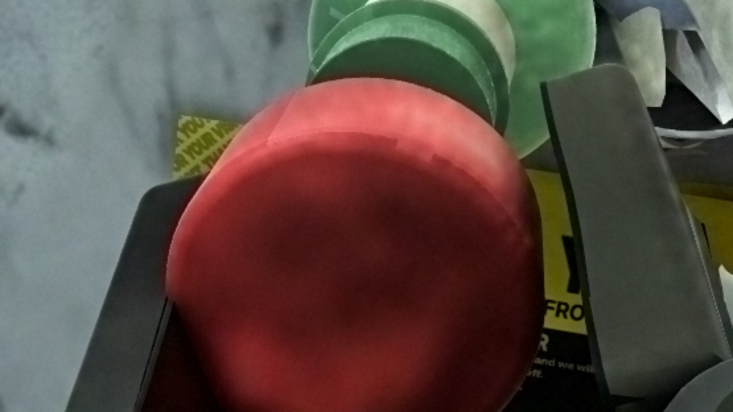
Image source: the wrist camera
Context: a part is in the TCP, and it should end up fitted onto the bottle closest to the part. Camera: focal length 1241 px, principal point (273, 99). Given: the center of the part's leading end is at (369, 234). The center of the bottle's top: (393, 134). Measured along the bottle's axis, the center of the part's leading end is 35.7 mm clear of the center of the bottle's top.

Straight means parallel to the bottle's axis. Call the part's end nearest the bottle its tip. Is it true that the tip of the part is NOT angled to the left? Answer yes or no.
yes
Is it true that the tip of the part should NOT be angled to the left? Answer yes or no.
no
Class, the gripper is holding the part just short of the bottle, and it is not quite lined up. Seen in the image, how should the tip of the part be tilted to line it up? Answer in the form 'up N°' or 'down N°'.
down 7°
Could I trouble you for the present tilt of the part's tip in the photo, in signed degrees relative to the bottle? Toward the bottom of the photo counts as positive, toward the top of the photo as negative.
-7°
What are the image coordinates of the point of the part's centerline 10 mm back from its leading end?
(354, 291)
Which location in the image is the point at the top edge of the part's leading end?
(369, 72)
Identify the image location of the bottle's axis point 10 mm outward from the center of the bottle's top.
(386, 156)
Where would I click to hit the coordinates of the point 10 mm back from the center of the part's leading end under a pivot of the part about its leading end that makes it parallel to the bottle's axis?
(358, 275)
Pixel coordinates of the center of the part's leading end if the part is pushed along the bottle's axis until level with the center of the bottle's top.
(396, 136)
